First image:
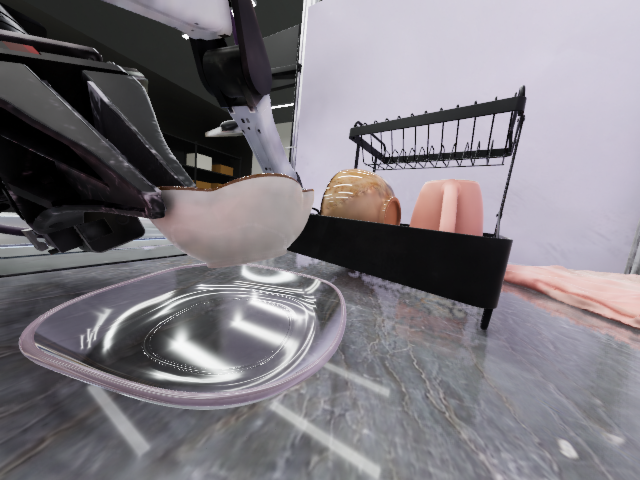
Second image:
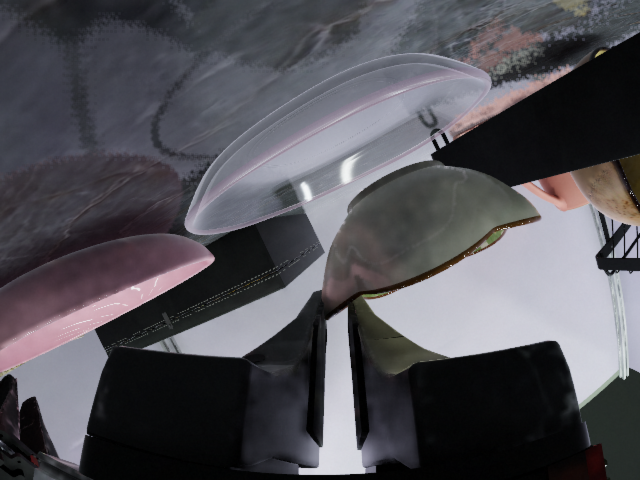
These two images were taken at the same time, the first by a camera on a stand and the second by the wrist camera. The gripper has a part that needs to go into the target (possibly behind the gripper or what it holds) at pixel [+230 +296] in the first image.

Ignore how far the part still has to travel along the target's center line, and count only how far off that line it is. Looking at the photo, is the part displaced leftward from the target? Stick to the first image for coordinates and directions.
No

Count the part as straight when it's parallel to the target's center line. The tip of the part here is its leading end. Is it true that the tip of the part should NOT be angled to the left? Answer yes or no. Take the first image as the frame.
no

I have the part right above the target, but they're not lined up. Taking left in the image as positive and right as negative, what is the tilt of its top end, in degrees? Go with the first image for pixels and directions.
12°

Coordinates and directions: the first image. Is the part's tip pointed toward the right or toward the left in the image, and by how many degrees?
Toward the right, 12°

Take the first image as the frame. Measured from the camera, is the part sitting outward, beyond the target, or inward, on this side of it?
Outward

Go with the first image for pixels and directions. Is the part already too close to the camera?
No

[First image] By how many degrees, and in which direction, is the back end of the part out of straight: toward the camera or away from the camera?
10°, away from the camera

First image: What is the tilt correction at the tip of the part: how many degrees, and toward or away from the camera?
10° away from the camera

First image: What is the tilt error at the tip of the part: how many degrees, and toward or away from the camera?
10° toward the camera
